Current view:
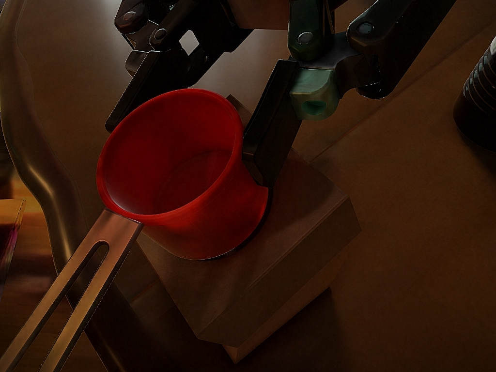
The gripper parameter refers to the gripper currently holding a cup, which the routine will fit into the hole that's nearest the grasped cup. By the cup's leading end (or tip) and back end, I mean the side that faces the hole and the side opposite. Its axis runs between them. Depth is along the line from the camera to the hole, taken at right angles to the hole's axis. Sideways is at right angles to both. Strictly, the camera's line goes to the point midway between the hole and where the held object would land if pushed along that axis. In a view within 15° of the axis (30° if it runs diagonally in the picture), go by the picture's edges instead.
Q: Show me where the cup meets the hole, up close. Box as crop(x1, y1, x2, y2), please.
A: crop(80, 100, 350, 370)
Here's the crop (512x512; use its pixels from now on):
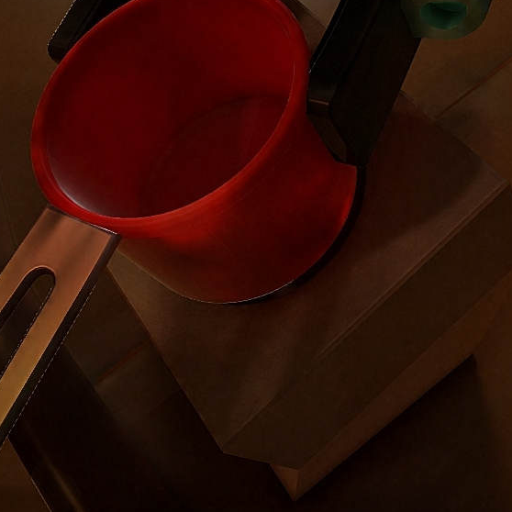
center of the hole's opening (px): (253, 188)
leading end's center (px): (242, 190)
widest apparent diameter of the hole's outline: 238 px
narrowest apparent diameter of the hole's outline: 194 px
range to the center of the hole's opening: 16.7 cm
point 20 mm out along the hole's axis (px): (209, 148)
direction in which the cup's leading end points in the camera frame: [0.30, 0.50, 0.81]
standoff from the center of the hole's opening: 6.2 mm
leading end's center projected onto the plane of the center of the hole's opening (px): (255, 202)
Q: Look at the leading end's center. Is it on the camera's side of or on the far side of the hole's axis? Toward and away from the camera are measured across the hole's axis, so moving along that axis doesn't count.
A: camera's side
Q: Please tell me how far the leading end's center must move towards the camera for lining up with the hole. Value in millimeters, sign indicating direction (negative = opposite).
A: -2.8
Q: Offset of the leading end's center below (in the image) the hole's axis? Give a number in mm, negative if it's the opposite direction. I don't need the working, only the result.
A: +1.7
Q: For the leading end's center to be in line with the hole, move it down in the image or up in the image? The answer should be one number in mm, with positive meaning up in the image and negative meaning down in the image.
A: +1.7
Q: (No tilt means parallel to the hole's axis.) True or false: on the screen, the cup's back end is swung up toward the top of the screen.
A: True
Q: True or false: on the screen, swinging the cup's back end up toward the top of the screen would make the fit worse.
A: True
